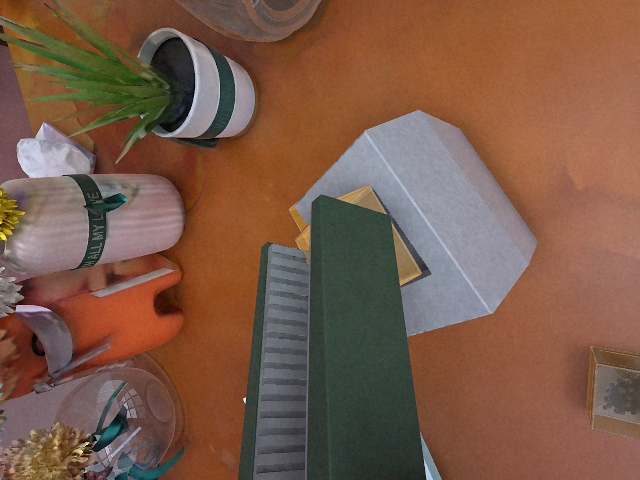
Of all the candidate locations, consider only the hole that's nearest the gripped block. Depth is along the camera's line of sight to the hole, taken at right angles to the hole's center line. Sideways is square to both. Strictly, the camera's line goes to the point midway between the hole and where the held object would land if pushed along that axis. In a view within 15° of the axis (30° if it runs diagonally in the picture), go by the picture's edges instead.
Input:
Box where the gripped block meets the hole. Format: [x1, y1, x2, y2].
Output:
[290, 140, 500, 350]
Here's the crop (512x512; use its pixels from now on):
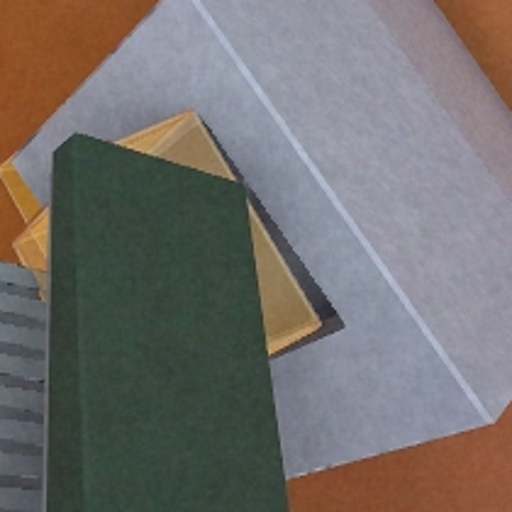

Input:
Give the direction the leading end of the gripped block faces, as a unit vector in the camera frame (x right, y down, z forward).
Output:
[0.75, -0.27, 0.60]

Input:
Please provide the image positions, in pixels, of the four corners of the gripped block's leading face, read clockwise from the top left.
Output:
(85, 212), (194, 105), (325, 324), (188, 398)

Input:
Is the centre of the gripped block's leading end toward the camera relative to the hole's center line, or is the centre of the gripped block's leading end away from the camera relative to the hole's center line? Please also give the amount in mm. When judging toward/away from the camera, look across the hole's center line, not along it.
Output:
toward, 2 mm

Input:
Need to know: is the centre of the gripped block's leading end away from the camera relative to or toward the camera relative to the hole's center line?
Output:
toward

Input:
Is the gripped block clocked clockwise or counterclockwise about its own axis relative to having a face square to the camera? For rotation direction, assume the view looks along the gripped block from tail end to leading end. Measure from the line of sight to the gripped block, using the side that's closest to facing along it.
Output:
counterclockwise

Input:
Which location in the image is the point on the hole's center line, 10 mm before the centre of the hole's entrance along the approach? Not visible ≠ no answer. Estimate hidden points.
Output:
(155, 295)

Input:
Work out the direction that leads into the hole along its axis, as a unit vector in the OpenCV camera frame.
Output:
[0.67, -0.41, 0.62]

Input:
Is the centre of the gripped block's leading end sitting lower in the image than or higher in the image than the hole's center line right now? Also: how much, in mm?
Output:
higher, 1 mm

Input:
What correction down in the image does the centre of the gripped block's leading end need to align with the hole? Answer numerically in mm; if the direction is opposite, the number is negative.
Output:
1

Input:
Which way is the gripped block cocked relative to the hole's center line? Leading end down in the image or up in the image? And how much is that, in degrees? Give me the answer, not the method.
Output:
down, 9°

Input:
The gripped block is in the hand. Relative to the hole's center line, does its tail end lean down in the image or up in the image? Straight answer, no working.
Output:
up

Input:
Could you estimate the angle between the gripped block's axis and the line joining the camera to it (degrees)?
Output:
47°

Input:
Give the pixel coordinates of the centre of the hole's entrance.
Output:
(199, 263)

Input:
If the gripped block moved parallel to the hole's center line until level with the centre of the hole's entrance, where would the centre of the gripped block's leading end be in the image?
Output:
(206, 251)

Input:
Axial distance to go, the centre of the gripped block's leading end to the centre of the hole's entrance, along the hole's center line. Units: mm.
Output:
3 mm

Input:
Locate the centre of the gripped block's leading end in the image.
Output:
(191, 261)
